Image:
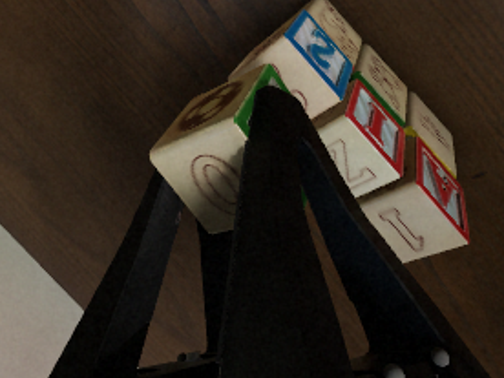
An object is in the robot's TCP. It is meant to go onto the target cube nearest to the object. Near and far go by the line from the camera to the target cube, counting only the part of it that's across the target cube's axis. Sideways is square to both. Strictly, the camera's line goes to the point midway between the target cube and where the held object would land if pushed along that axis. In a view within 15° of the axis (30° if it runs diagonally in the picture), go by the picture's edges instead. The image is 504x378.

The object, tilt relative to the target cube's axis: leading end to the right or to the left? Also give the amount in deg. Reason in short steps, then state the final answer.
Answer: Leading end at (256, 118)
20 mm back along its center line: (234, 159)
If it were straight, that would be at (231, 156)
The difference has a component of 4.0 px to the right
At about 3.73 px/mm, that's 4.0 / 3.73 = 1.1 mm
Its back end leans asin(1.1 / 20) = 3° that way, so its leading end points to the left
Final answer: Left, 3°
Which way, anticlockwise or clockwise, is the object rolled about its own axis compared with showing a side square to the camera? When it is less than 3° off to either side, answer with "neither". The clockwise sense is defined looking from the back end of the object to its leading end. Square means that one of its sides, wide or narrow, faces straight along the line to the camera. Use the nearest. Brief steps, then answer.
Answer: Across its leading end, its midline runs from (229, 79) to (282, 154)
Square to the camera, that would run from (214, 95) to (299, 141)
So it's rolled about 33° clockwise
Final answer: Clockwise
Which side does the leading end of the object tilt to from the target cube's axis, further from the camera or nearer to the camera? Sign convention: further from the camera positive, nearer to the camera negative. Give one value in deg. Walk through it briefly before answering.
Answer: Leading end at (256, 118)
20 mm back along its center line: (234, 159)
If it were straight, that would be at (231, 156)
The difference has a component of 1.5 px further from the camera
At about 2.71 px/mm, that's 1.5 / 2.71 = 0.6 mm
Its back end leans asin(0.6 / 20) = 2° that way, so its leading end points nearer to the camera
Final answer: -2
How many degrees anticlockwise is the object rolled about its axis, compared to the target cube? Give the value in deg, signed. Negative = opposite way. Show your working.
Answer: Across its leading end, its midline runs from (229, 79) to (282, 154)
Matched to the target cube, that would run from (223, 83) to (288, 151)
So it's rolled about 10° clockwise
Final answer: -10
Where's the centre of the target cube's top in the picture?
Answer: (280, 91)
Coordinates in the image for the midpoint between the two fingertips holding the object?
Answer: (232, 114)
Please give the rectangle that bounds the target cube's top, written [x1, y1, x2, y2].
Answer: [225, 34, 342, 140]
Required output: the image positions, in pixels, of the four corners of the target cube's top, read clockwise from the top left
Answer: (225, 81), (284, 34), (342, 101), (277, 140)
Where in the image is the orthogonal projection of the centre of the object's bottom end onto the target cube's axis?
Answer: (263, 119)
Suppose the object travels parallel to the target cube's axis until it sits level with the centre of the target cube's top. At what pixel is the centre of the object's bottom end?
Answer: (274, 90)
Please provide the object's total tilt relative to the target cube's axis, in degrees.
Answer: 3°
